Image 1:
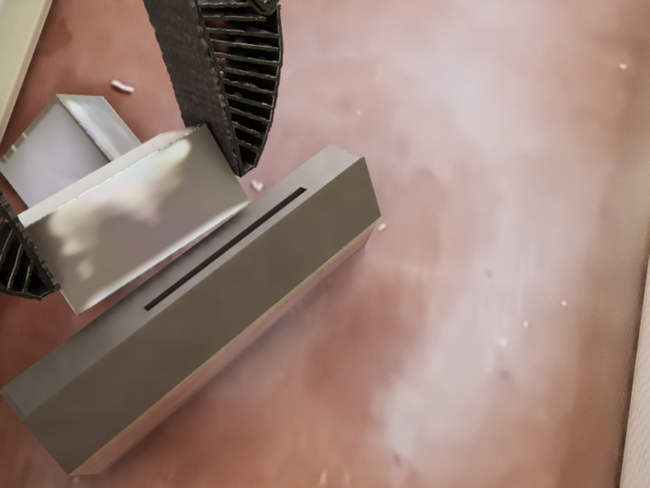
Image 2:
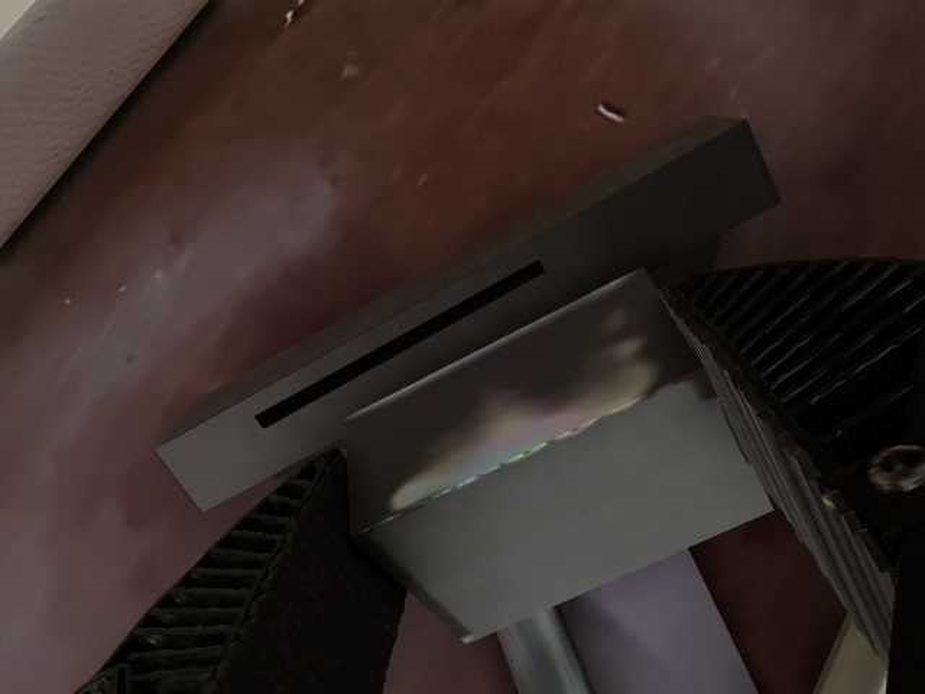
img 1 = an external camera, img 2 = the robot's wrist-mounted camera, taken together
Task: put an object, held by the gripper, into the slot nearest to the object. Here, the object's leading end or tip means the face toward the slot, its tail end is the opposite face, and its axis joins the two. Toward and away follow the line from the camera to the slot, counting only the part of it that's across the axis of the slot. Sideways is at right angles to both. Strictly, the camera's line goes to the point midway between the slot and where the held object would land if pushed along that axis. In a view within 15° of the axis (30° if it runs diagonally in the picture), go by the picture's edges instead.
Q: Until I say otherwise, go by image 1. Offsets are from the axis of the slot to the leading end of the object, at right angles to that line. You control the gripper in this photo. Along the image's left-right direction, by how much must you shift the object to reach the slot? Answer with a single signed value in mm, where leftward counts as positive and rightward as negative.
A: -16.0 mm

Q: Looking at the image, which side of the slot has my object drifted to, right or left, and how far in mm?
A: Left, 16.0 mm

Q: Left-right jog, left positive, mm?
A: -16.0 mm

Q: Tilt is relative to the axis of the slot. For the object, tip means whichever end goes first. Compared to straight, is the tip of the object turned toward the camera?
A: Yes

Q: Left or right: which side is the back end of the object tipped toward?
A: Left

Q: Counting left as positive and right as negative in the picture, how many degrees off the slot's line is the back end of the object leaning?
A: 3°
